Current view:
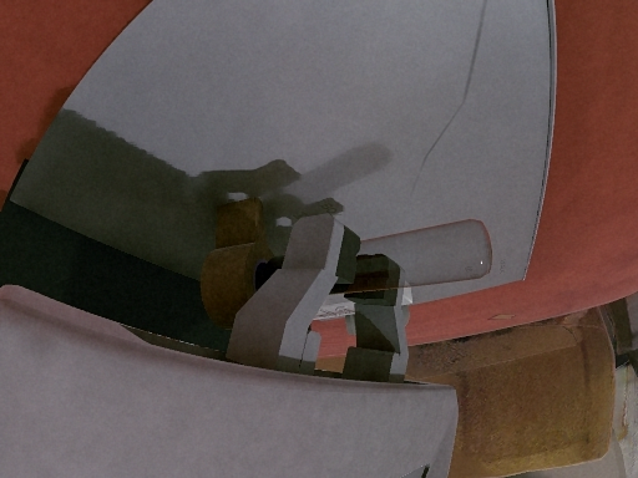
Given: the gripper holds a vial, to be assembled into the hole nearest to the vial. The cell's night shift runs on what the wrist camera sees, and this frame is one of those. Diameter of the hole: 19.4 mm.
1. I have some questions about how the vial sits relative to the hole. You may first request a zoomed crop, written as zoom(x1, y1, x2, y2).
zoom(160, 140, 420, 400)
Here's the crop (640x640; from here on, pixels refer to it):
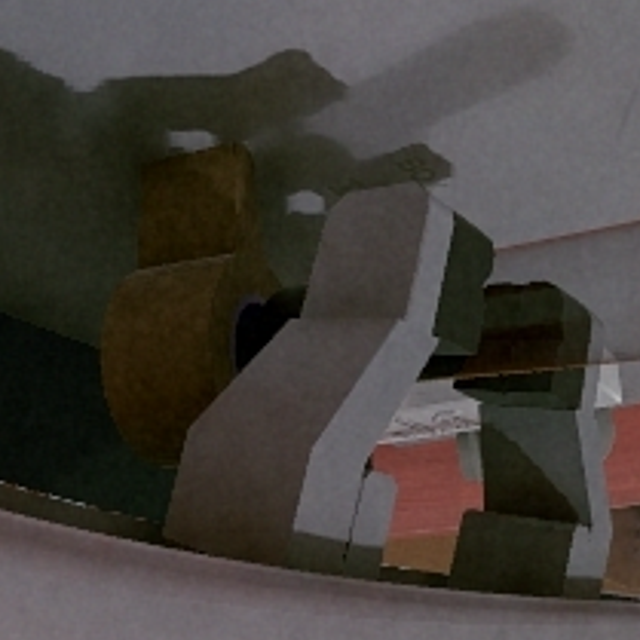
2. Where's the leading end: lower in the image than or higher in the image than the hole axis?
Higher
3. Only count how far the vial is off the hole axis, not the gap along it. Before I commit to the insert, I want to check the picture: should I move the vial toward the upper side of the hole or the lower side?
Move it toward the lower side in the picture.
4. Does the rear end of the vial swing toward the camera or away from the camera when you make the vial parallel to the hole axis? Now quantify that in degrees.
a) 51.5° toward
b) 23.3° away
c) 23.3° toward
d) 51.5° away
b
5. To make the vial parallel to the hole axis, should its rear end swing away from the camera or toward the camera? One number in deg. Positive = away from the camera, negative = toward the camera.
23.3
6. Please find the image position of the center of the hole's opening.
(260, 356)
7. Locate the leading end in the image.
(297, 339)
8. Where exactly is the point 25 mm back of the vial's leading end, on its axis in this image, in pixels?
(412, 324)
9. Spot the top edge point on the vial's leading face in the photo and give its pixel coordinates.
(291, 285)
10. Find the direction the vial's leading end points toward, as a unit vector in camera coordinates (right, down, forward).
[-0.77, 0.17, 0.62]
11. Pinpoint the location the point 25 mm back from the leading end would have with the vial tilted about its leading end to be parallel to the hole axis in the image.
(439, 320)
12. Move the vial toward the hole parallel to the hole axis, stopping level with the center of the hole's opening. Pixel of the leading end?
(258, 344)
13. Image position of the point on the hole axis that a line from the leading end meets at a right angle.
(300, 352)
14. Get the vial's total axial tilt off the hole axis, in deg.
23.3°
